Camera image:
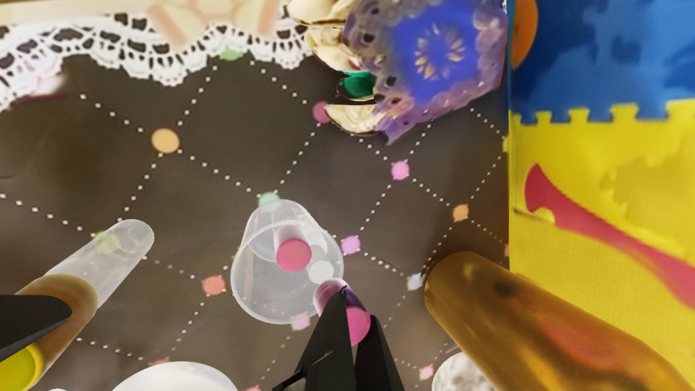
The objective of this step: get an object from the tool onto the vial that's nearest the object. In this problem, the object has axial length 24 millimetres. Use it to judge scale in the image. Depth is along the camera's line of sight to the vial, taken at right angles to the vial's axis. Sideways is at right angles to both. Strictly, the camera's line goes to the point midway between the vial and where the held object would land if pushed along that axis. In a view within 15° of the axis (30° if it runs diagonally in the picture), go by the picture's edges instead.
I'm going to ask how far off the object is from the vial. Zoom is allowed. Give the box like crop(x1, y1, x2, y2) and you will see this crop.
crop(270, 240, 390, 360)
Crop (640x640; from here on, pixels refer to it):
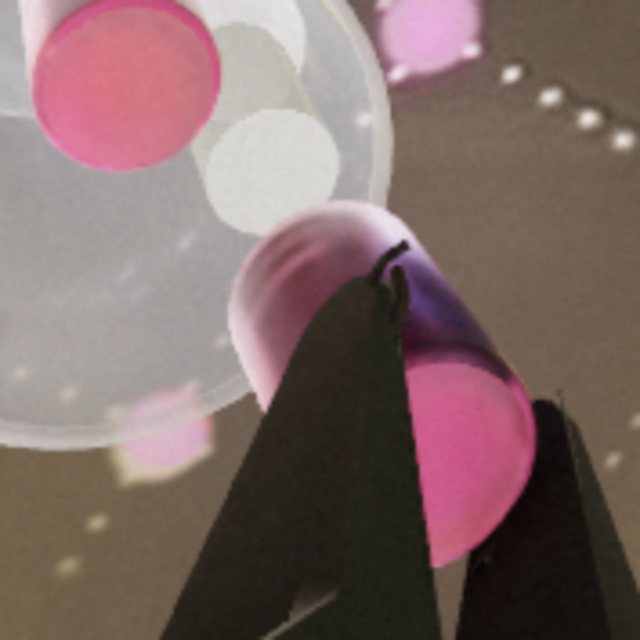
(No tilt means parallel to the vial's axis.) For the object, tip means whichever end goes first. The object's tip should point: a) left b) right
b
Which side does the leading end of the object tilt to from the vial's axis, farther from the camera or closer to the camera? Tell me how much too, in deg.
farther, 2°
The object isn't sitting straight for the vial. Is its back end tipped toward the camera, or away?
Toward
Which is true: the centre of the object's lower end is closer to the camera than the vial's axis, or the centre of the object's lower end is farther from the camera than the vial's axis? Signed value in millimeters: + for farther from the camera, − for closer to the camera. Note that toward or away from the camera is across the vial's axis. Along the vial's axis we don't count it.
2.1
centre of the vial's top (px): (272, 172)
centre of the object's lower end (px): (330, 299)
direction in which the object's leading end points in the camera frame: [-0.33, -0.16, 0.93]
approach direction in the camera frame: [-0.28, -0.22, 0.93]
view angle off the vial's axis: 29°
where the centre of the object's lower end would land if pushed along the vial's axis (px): (282, 190)
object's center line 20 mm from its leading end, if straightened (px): (396, 451)
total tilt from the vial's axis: 4°
